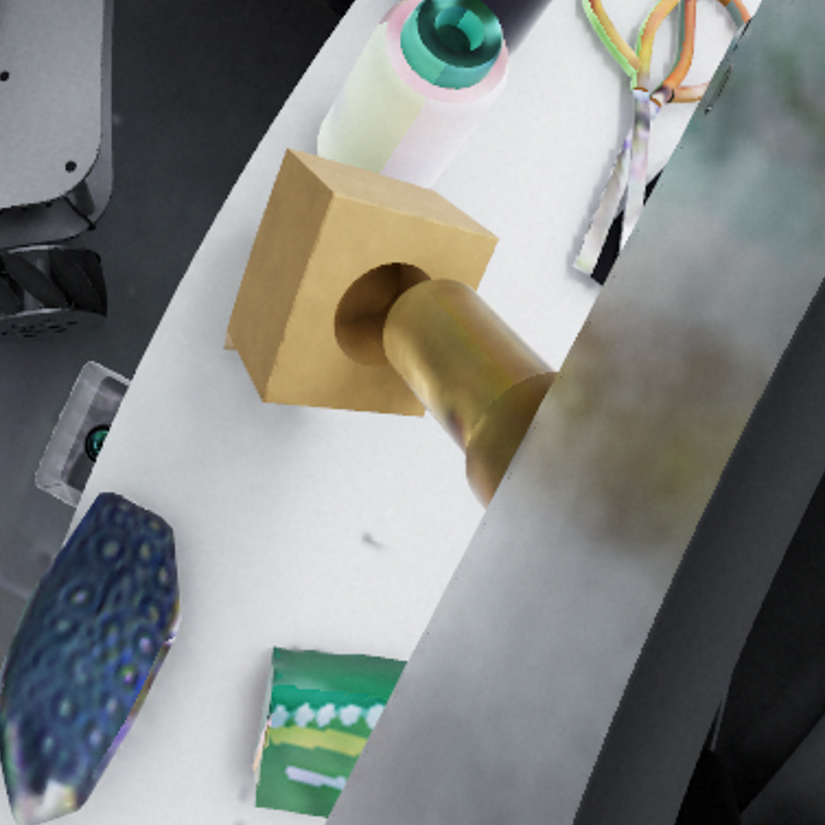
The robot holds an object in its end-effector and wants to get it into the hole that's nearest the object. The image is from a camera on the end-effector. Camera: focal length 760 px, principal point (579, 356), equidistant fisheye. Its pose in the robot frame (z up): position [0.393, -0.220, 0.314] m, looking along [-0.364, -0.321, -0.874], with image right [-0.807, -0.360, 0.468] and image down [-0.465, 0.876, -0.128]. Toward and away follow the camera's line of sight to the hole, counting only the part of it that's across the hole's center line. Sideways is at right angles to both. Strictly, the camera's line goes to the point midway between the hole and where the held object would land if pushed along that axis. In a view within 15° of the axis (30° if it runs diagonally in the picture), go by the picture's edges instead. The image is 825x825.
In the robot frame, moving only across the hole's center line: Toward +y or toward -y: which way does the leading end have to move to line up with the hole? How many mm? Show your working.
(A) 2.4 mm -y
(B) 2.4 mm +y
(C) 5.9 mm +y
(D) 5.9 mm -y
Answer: Move to the right ≈ -7.5 mm, along [-0.31, -0.90, 0.31]
Move further from the camera ≈ -8.5 mm, along [-0.83, 0.10, -0.54]
y: -7.5 × -0.9 + -8.5 × 0.1 = 5.9 mm
So: C
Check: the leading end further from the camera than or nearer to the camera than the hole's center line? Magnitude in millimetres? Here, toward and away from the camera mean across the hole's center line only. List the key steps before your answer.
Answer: Leading end at (434, 328), hole at (387, 316)
Gap along the axis ≈ 9.0 mm
Pushed straight in, it lands at (421, 315)
Its miss has a component of 22.2 px further from the camera
Scale that way ≈ 2.62 px/mm
Offset = 22.2 / 2.62 = 8.5 mm
So: 8.5 mm further
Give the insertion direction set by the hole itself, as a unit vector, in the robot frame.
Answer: [0.46, -0.42, -0.78]
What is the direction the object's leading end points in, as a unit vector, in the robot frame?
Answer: [0.29, -0.42, -0.86]
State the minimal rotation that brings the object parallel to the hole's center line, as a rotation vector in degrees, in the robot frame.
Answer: [-2, -10, 4]
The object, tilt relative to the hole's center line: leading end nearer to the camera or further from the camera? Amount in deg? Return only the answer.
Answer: 11 degrees further
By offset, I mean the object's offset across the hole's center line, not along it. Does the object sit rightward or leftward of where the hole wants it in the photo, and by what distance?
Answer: Rightward, 7.5 mm
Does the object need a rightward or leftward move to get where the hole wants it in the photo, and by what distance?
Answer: Leftward, 7.5 mm
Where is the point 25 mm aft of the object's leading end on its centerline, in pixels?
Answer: (463, 362)
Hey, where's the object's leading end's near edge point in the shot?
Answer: (401, 292)
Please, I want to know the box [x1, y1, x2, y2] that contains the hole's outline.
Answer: [333, 262, 438, 366]
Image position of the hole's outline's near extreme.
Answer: (354, 280)
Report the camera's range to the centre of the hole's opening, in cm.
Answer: 22.8 cm
